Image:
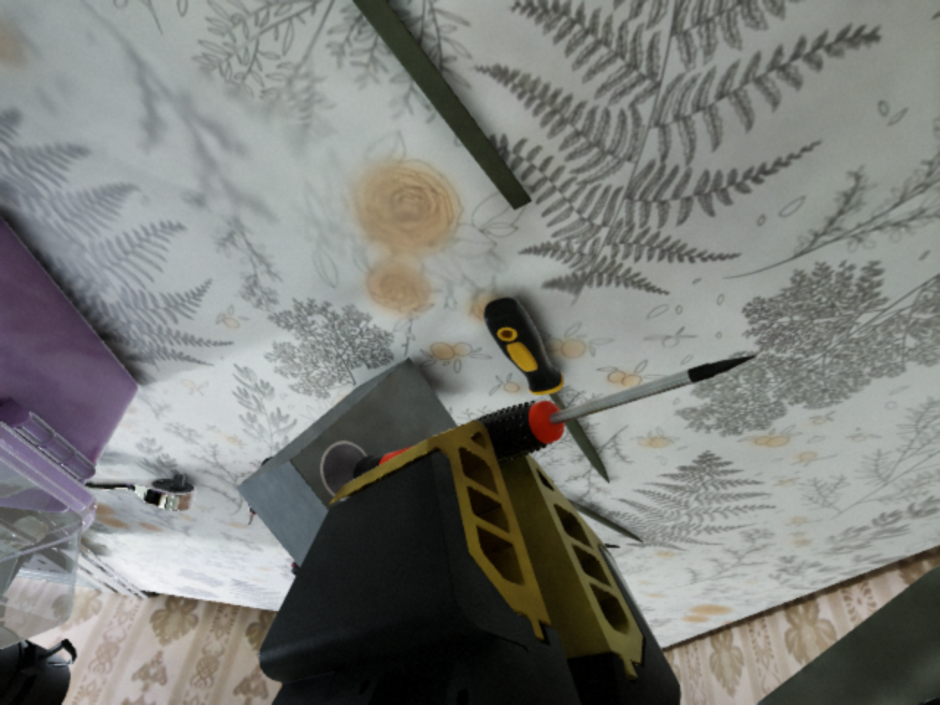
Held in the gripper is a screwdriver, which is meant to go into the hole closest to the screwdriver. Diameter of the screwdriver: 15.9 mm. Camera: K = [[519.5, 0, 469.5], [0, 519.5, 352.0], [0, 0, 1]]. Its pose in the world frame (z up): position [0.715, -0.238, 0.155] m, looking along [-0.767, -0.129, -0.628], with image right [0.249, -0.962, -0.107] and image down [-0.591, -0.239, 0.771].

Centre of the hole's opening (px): (347,470)
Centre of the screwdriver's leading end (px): (369,477)
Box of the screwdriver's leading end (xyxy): [350, 456, 388, 498]
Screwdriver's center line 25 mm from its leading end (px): (405,466)
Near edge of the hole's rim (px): (324,479)
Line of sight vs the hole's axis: 37°
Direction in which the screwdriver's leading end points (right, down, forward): [-0.62, 0.32, 0.71]
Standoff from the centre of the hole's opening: 10 mm
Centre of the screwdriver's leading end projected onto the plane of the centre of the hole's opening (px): (354,483)
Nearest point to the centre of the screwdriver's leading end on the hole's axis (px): (362,464)
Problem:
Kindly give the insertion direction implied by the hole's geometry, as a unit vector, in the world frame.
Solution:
[-0.85, 0.52, 0.00]
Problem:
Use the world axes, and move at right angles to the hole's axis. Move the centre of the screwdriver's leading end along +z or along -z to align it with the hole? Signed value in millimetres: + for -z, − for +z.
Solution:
3
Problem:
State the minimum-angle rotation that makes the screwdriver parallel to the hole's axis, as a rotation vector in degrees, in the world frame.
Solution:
[4, 6, -6]
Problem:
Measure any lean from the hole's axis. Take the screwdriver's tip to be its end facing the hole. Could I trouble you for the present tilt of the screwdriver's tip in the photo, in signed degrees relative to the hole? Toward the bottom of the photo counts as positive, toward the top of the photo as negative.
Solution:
-2°
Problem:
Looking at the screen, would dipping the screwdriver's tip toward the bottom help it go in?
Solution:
Yes
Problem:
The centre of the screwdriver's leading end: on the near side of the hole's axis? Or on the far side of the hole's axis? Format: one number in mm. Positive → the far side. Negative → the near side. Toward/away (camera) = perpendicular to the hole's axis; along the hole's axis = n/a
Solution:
1
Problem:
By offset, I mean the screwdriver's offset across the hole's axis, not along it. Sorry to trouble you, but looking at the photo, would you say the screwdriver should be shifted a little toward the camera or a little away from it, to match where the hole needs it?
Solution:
toward
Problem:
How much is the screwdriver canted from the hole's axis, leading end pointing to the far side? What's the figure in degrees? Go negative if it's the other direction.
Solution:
9
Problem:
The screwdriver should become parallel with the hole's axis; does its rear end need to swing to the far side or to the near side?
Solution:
Far side
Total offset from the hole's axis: 6 mm
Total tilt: 9°
